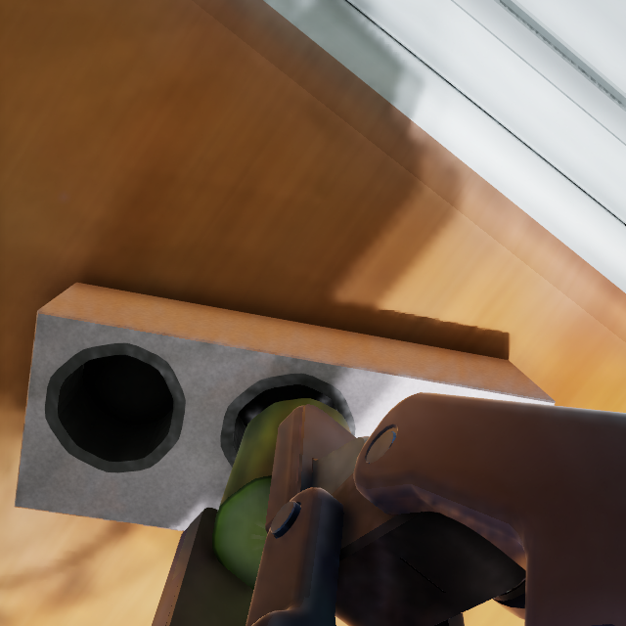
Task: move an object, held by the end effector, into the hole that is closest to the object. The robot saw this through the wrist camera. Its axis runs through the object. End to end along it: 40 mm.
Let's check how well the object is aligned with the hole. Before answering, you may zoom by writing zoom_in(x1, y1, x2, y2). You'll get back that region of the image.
zoom_in(150, 310, 400, 560)
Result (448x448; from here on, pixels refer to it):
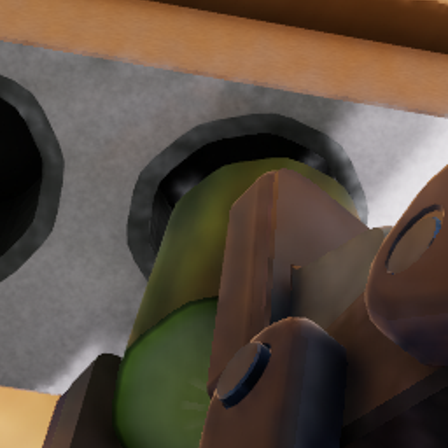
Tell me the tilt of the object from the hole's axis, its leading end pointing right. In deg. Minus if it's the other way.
6
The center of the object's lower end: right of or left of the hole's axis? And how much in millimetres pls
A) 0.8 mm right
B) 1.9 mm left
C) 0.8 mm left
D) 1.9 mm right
D
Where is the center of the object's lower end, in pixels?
(267, 253)
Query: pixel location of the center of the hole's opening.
(250, 227)
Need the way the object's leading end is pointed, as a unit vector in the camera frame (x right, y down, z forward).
[0.03, -0.22, 0.98]
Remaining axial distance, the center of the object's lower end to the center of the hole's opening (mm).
8.8 mm
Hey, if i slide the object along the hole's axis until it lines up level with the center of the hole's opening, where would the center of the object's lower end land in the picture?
(264, 226)
